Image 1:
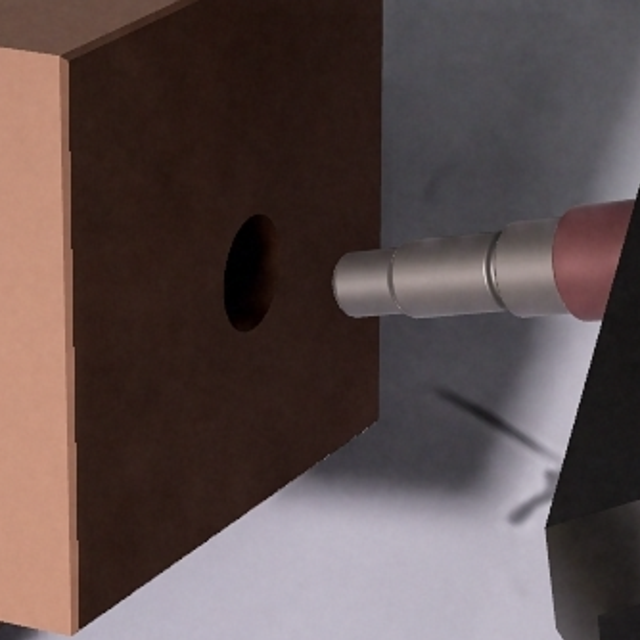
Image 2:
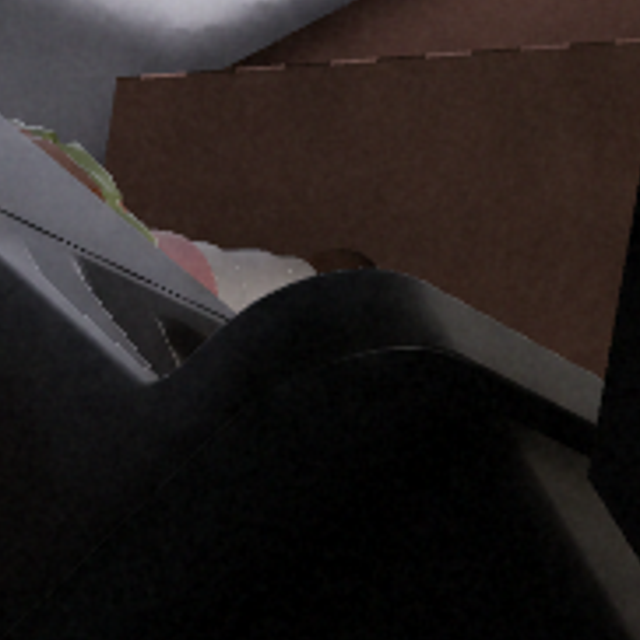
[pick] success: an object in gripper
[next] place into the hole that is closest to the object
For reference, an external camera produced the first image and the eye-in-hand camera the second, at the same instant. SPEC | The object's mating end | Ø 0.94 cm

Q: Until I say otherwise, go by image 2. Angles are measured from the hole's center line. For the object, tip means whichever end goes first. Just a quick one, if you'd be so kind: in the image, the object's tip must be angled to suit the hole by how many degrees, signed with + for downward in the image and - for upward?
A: +11°

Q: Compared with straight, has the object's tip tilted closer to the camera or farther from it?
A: Farther from the camera.

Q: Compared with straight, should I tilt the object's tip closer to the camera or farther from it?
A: Closer to the camera.

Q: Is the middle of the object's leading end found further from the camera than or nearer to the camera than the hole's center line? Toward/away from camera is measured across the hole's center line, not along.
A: nearer

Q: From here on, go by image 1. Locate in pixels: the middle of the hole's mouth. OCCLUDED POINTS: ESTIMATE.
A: [252, 273]

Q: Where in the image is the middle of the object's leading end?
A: [347, 285]

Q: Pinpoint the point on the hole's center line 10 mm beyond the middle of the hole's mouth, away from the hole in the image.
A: [324, 285]

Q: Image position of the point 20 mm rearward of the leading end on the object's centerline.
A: [486, 272]

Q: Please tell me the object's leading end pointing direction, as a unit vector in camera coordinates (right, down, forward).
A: [-0.81, 0.05, 0.59]

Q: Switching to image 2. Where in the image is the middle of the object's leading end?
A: [292, 291]

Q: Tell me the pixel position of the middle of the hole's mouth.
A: [332, 308]

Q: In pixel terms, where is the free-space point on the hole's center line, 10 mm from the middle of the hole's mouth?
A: [293, 288]

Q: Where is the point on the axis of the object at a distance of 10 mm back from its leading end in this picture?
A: [255, 293]

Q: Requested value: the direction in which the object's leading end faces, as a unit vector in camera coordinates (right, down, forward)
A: [0.38, 0.13, 0.91]

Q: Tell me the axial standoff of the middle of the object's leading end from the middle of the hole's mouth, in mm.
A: 14 mm

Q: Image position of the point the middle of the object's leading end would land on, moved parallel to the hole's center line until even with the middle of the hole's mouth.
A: [349, 320]

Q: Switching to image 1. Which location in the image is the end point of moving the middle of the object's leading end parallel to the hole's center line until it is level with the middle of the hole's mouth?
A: [243, 267]
